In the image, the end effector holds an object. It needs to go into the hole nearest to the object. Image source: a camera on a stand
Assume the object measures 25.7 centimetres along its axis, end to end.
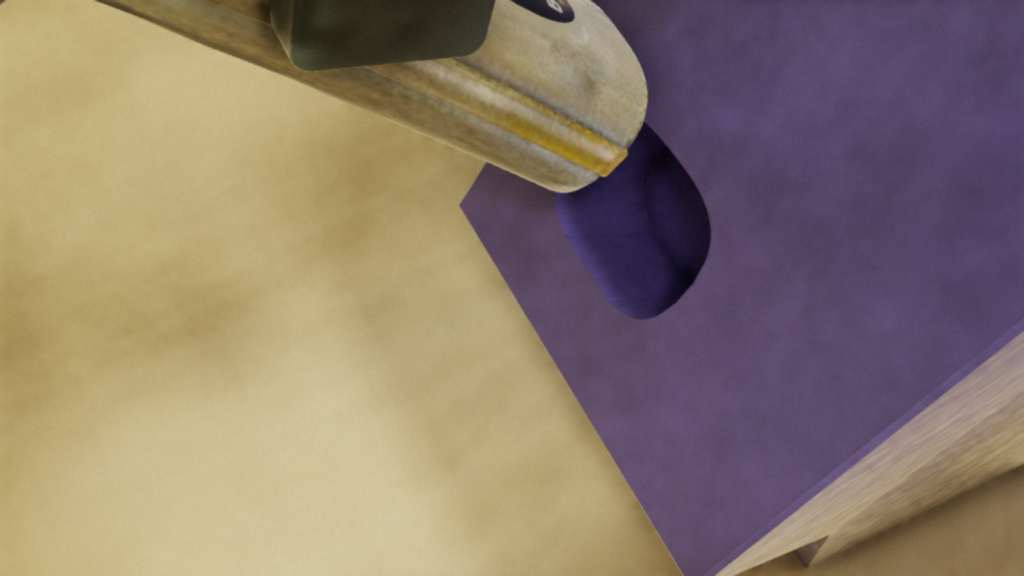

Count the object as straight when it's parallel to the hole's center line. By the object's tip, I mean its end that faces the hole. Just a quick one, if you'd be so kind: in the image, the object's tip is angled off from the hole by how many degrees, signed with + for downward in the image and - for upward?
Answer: +14°
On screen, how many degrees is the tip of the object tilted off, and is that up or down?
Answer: 14°, down
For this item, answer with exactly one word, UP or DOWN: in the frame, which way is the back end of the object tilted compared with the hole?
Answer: UP
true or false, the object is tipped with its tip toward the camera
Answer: false
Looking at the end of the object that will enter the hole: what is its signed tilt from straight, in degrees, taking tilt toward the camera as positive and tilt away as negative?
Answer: -6°
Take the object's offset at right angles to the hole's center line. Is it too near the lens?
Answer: Yes
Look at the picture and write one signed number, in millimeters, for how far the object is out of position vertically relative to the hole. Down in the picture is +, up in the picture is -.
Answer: -20 mm
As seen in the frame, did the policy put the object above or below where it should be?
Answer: Above
